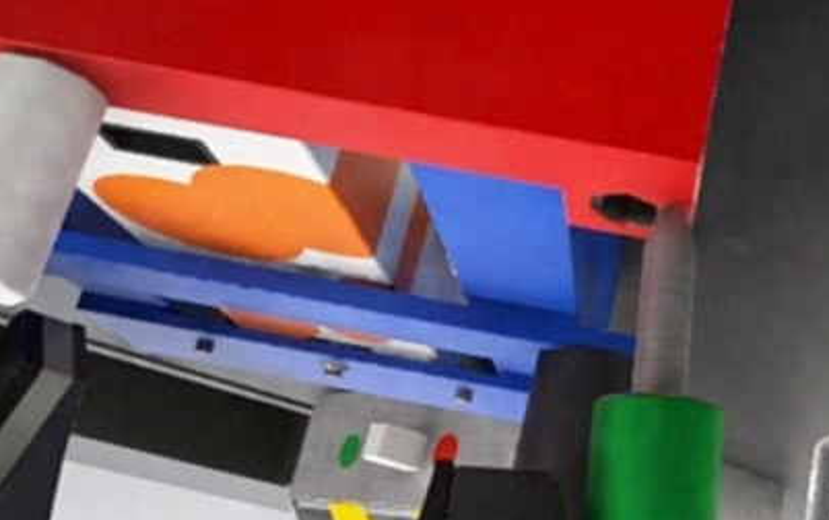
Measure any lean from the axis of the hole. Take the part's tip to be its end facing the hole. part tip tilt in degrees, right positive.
-6

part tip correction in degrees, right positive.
6

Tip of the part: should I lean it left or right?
Right.

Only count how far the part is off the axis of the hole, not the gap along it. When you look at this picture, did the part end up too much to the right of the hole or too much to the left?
right

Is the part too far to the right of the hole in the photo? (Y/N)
Y

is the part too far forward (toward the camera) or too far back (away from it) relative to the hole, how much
too far forward, 5.2 mm

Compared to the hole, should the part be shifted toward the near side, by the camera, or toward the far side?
Toward the far side, 5.2 mm.
